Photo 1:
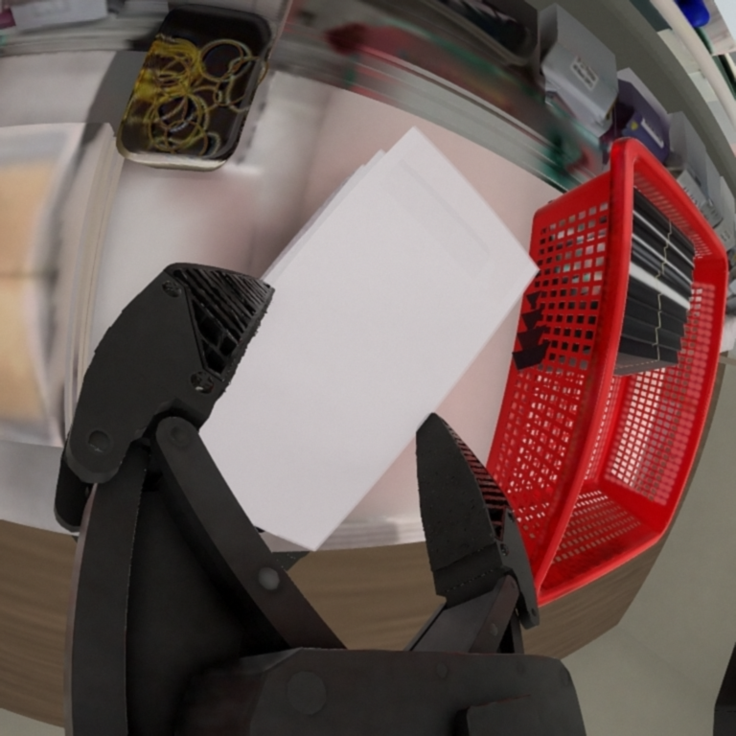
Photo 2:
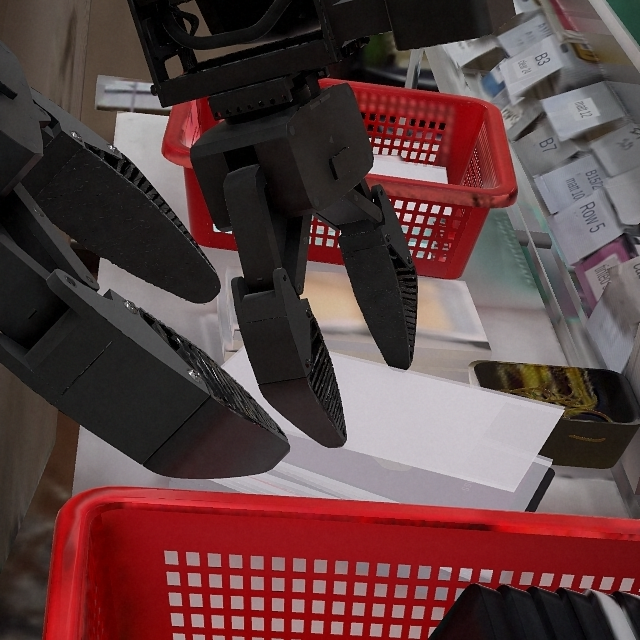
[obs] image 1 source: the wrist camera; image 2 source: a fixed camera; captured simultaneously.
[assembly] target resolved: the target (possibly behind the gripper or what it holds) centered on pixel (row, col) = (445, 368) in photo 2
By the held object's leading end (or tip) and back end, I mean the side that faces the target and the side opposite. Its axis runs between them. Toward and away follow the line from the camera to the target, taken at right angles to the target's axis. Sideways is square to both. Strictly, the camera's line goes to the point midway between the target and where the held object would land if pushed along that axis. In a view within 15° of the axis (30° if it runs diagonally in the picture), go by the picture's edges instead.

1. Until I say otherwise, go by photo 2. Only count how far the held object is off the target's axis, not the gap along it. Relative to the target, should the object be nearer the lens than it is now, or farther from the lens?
Nearer
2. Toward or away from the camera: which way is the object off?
Away from the camera
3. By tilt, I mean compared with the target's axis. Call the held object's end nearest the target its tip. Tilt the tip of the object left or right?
Left
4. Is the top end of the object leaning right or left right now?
Left
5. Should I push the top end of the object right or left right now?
Right
